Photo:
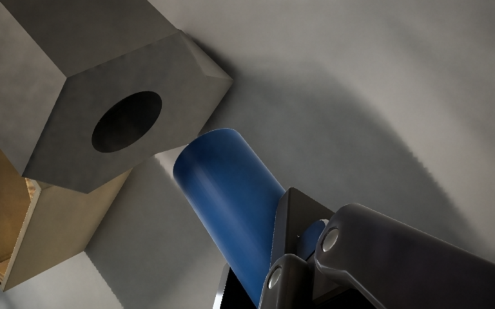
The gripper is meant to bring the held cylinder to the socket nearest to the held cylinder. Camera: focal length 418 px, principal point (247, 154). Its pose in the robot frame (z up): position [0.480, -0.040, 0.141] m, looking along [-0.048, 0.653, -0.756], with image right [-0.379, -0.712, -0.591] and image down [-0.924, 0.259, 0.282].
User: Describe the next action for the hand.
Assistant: Tilt the held cylinder's rear end 7 degrees to the right and 12 degrees further from the camera, pivoting on its leading end. Shift the held cylinder 13 mm to the left and 3 mm nearer to the camera. Then slide it straight in.

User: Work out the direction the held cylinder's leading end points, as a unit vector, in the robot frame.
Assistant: [0.82, 0.52, -0.24]

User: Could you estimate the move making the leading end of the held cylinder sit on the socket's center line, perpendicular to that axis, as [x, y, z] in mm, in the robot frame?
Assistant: [-3.3, 6.1, 11.4]

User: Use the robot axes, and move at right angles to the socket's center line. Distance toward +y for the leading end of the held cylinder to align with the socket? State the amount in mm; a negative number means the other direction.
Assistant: 6
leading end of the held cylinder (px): (207, 156)
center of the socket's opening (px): (128, 122)
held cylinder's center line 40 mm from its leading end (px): (269, 243)
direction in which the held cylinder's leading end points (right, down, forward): [-0.54, -0.69, 0.48]
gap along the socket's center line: 29 mm
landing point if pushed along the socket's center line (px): (157, 103)
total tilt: 14 degrees
